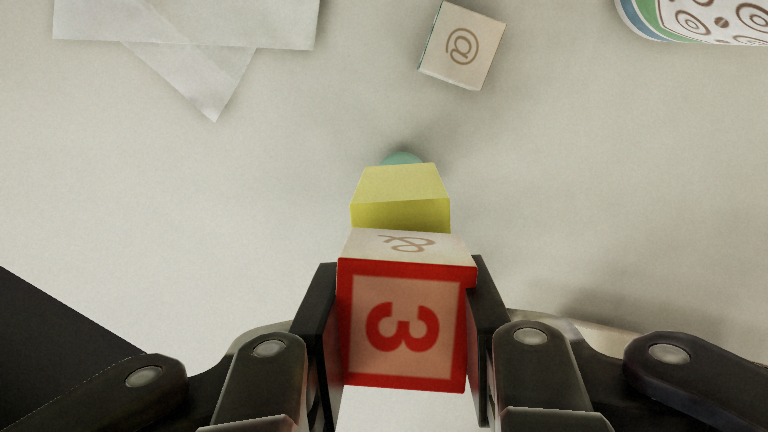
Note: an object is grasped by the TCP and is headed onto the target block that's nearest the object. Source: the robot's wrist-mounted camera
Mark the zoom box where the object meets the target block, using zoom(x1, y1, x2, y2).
zoom(280, 140, 500, 360)
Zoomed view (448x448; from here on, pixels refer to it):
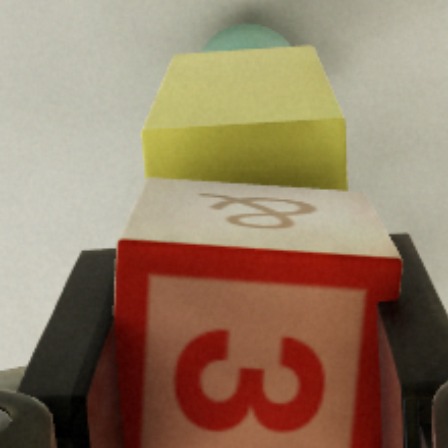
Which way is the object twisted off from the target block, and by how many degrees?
Clockwise, 7°
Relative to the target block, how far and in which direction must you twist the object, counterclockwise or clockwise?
Twist it 7° counterclockwise.
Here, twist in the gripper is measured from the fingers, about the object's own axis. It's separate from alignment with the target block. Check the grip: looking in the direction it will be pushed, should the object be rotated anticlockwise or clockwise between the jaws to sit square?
It should be rotated anticlockwise between the jaws.
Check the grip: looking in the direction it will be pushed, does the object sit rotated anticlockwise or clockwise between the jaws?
It sits rotated clockwise between the jaws.
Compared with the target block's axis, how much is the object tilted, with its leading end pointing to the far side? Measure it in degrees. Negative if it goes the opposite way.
5
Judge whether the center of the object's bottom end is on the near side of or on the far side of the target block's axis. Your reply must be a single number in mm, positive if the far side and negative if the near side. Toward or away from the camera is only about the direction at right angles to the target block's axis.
7.8
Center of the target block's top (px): [248, 220]
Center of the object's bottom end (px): [248, 289]
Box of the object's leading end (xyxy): [135, 175, 367, 397]
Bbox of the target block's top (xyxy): [138, 116, 353, 318]
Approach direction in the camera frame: [0.03, -0.28, 0.96]
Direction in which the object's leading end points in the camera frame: [0.03, -0.19, 0.98]
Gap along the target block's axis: 6.1 mm
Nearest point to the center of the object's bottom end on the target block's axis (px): [248, 236]
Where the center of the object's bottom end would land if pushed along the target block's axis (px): [248, 271]
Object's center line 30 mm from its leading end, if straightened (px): [249, 405]
